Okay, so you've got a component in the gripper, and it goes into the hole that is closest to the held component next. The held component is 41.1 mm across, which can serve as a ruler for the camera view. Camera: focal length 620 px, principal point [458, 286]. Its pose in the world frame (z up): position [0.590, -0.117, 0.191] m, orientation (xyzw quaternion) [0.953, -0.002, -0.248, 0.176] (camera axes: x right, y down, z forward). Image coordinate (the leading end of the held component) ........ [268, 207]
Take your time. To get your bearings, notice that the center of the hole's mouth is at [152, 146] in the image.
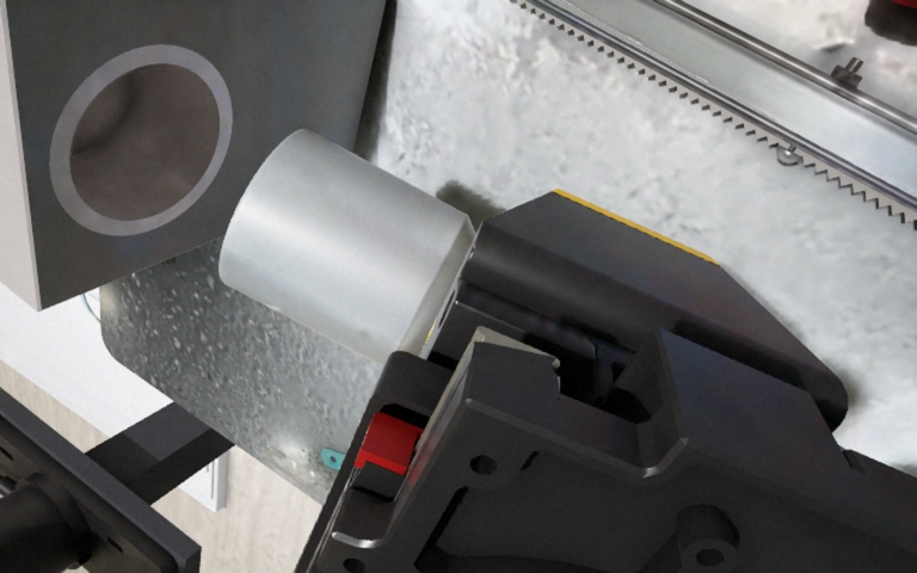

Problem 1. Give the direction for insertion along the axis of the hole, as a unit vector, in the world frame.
[-0.89, 0.46, 0.00]

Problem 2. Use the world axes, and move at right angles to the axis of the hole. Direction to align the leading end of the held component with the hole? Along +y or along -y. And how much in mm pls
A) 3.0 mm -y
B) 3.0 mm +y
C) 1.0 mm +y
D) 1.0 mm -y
D

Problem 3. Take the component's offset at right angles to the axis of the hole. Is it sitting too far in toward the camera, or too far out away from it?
Too far out away from it

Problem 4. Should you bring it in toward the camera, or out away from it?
In toward the camera

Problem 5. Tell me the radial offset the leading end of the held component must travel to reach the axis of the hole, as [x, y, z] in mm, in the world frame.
[-0.5, -1.0, 3.2]

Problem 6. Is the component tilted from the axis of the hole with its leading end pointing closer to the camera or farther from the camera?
Closer

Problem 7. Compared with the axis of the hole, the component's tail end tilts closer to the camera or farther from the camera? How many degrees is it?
17° farther

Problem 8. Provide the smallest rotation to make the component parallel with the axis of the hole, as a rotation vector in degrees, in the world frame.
[-8, -15, 6]
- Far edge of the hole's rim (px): [202, 177]
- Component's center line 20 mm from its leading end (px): [344, 247]
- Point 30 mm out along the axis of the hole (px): [240, 203]
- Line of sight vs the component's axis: 74°
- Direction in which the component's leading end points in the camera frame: [-0.88, -0.47, -0.04]
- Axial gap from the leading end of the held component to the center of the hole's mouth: 35.7 mm
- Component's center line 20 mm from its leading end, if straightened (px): [333, 249]
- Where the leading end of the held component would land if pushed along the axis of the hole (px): [164, 140]
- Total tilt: 18°
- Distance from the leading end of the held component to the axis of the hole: 3.4 mm
